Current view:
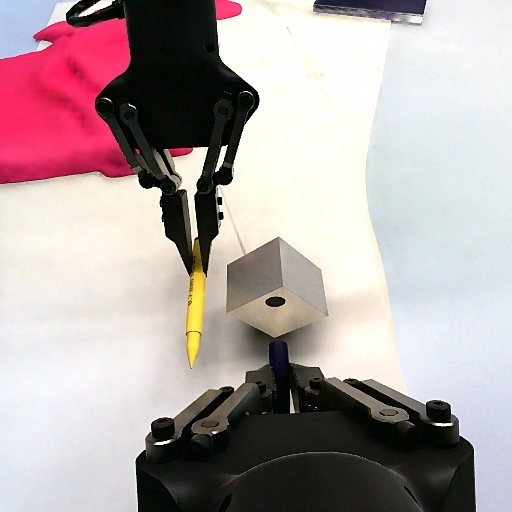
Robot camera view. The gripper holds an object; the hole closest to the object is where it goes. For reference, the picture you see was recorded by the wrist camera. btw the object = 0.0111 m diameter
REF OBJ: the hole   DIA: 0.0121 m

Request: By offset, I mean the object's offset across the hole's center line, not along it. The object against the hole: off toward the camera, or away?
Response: away

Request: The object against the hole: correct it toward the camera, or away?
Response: toward the camera

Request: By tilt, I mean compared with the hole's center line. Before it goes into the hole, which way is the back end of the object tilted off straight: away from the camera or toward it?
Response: The back end is tilted 8° away from the camera.

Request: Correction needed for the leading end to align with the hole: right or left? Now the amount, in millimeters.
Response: right, 0.3 mm

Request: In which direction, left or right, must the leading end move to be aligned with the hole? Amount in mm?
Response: right, 0.3 mm
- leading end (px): [277, 343]
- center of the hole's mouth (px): [275, 301]
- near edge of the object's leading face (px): [277, 340]
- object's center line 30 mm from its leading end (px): [281, 399]
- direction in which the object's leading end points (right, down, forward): [-0.04, -0.87, 0.49]
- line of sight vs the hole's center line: 59°
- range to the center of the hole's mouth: 23.9 cm
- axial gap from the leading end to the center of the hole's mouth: 25.5 mm
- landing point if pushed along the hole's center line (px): [275, 304]
